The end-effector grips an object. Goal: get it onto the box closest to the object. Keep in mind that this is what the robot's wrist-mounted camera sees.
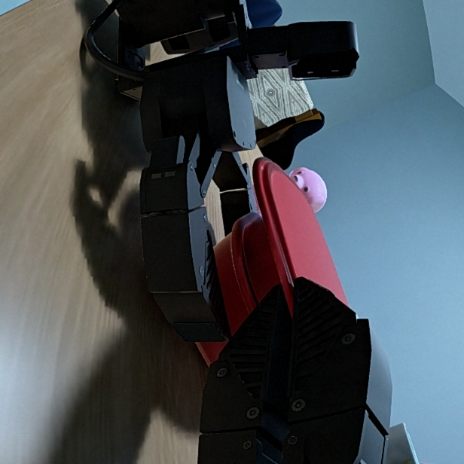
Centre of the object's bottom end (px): (310, 273)
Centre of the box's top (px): (296, 320)
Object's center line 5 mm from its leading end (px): (317, 270)
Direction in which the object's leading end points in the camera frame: [-0.88, 0.42, 0.22]
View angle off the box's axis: 77 degrees
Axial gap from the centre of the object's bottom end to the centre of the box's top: 23.6 mm
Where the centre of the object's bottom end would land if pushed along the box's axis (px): (276, 285)
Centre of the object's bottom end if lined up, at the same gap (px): (328, 308)
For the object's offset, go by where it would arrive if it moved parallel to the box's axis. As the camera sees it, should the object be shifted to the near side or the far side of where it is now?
the far side
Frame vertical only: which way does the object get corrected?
Toward the bottom
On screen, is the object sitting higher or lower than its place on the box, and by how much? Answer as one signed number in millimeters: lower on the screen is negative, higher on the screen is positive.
+26.4 mm
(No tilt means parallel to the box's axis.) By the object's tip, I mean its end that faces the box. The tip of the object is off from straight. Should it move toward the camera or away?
toward
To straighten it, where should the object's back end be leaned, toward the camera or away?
It should be leaned away from the camera.
